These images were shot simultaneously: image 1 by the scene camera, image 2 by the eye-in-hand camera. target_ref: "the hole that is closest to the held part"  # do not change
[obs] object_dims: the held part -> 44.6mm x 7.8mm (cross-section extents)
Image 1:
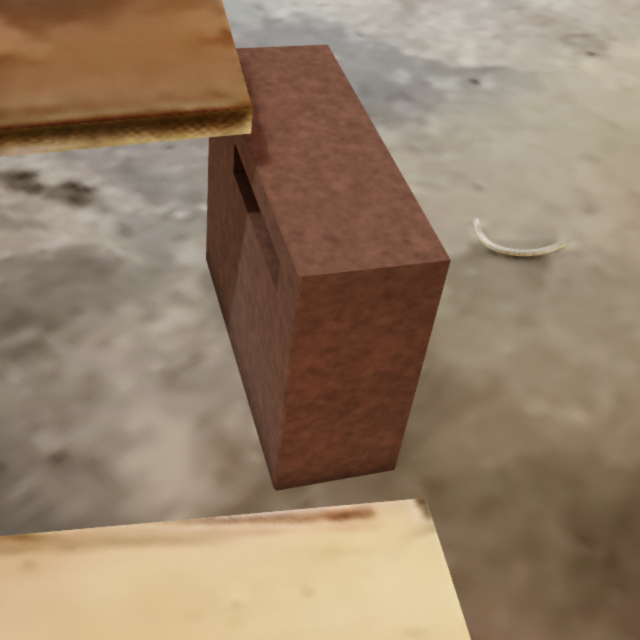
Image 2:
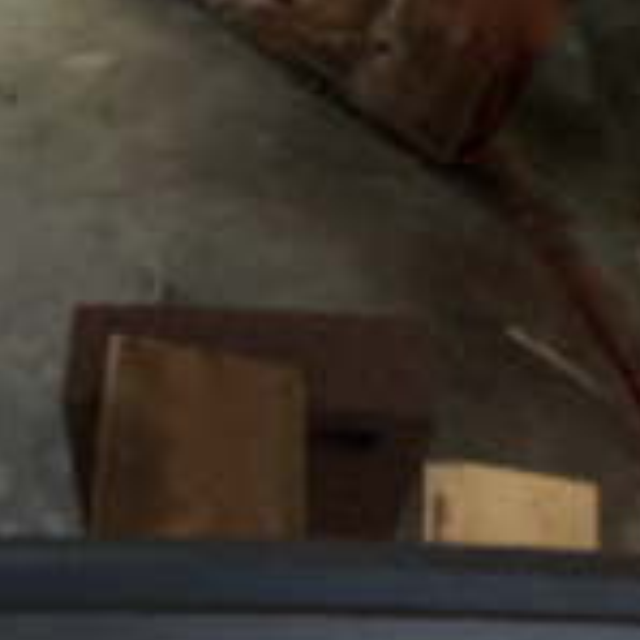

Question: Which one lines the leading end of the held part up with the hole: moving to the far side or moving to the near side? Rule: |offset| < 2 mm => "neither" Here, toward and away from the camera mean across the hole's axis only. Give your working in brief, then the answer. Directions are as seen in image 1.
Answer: Image 1: leading end at (234, 50), hole at (254, 213)
Image 2: leading end at (208, 358), hole at (286, 437)
Let g be the gap along the axis, d the offset away from image 1's camera, and s the offset downward in image 1
s ≈ -36.7 mm
In image 1 it looks 0.8 mm out along the axis: 0.98 g + 0.21 d + 0.02 s = 0.8
In image 2 it looks -17.0 mm across the axis (right is positive): -0.88 d + 0.47 s = -17.0
Solving: g = 1.6 mm, d = -0.3 mm
Answer: neither
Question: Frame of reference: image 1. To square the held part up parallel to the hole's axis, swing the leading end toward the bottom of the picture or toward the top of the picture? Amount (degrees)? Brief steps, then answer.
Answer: Leading end at (234, 50)
30 mm back along its center line: (98, 61)
If it were straight, that would be at (98, 56)
The difference has a component of 5.0 px toward the bottom of the picture
At about 4.82 px/mm, that's 5.0 / 4.82 = 1.0 mm
Its tail end leans asin(1.0 / 30) = 2° that way, so its leading end points toward the top of the picture
Answer: 2° down
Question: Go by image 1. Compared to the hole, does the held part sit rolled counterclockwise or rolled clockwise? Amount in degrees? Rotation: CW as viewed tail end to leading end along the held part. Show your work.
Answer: Across its leading end, its midline runs from (234, 64) to (235, 36)
Matched to the hole, that would run from (234, 66) to (234, 34)
So it's rolled about 12° clockwise
Answer: 12° clockwise
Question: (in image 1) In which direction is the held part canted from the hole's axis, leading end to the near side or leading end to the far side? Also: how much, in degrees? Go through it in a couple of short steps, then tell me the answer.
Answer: Leading end at (234, 50)
30 mm back along its center line: (98, 61)
If it were straight, that would be at (98, 56)
The difference has a component of 0.3 px to the far side
At about 0.5 px/mm, that's 0.3 / 0.5 = 0.6 mm
Its tail end leans asin(0.6 / 30) = 1° that way, so its leading end points to the near side
Answer: 1° to the near side
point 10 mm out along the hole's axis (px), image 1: (212, 217)
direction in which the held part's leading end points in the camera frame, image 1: [0.96, -0.15, 0.24]
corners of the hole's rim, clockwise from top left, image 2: (194, 422), (379, 431), (373, 452), (194, 444)
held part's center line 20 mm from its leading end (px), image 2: (205, 431)
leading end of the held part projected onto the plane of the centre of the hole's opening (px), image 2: (208, 353)
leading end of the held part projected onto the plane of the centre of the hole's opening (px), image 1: (241, 50)
